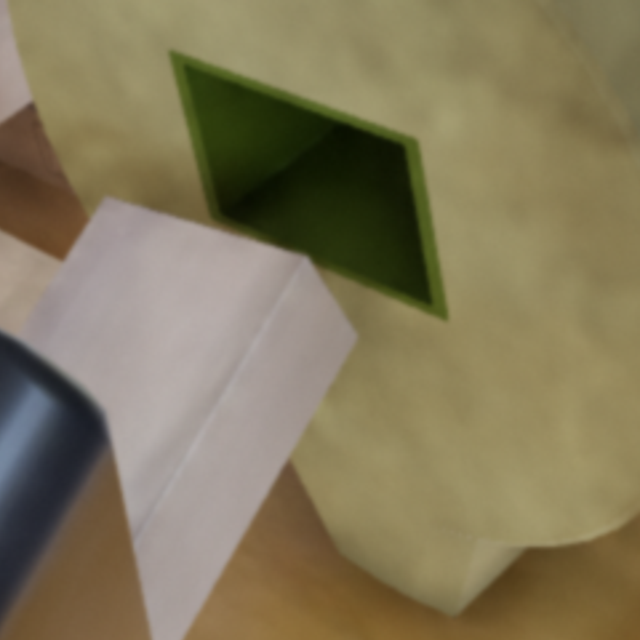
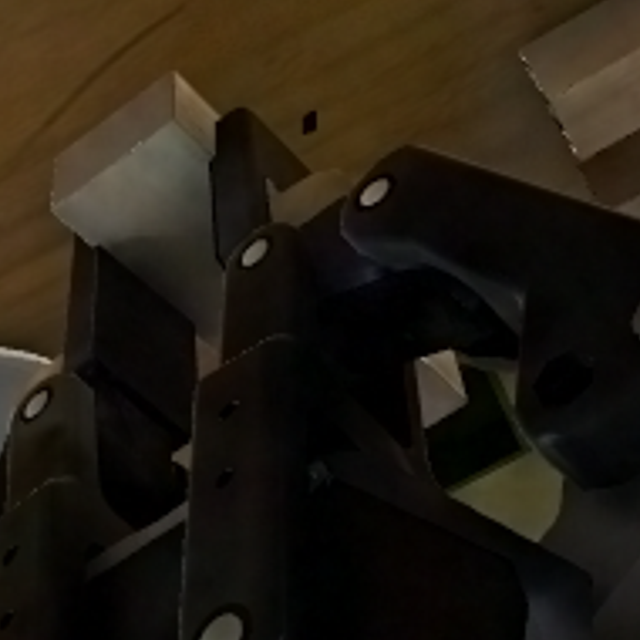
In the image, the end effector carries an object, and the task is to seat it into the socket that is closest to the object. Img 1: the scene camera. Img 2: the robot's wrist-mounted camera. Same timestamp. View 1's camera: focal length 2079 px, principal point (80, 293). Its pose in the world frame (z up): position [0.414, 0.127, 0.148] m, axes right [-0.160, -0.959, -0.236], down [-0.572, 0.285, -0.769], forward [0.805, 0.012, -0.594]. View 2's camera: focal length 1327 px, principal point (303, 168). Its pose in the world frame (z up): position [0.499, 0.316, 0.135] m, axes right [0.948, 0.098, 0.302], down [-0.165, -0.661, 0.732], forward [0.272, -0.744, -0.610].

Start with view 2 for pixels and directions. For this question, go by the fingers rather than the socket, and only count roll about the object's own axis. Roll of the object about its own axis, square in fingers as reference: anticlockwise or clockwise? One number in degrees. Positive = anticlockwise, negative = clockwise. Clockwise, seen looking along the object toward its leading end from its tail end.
-2

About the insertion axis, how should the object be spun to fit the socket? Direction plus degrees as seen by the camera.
CCW 2°

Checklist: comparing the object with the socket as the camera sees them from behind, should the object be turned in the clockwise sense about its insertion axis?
No

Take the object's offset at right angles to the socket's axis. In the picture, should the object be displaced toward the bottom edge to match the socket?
Yes

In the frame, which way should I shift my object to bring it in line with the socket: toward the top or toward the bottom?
bottom

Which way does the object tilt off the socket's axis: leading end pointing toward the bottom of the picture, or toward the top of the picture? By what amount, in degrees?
Down, 16°

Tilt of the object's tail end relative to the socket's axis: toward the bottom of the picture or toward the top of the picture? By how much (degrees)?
Up, 16°
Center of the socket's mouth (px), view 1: (305, 182)
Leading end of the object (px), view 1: (231, 264)
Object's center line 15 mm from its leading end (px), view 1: (152, 393)
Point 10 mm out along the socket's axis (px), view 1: (234, 238)
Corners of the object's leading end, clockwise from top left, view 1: (104, 193), (308, 254), (360, 336), (163, 272)
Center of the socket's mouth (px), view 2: (431, 440)
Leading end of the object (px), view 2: (404, 408)
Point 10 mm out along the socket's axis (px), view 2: (410, 423)
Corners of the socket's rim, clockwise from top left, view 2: (346, 433), (480, 360), (521, 449), (380, 523)
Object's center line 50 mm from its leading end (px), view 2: (223, 241)
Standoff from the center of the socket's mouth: 11.0 mm
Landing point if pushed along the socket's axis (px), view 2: (426, 428)
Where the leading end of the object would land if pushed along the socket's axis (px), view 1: (308, 203)

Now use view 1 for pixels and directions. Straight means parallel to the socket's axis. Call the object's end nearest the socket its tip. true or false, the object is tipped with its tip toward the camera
true

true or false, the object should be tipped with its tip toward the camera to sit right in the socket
false
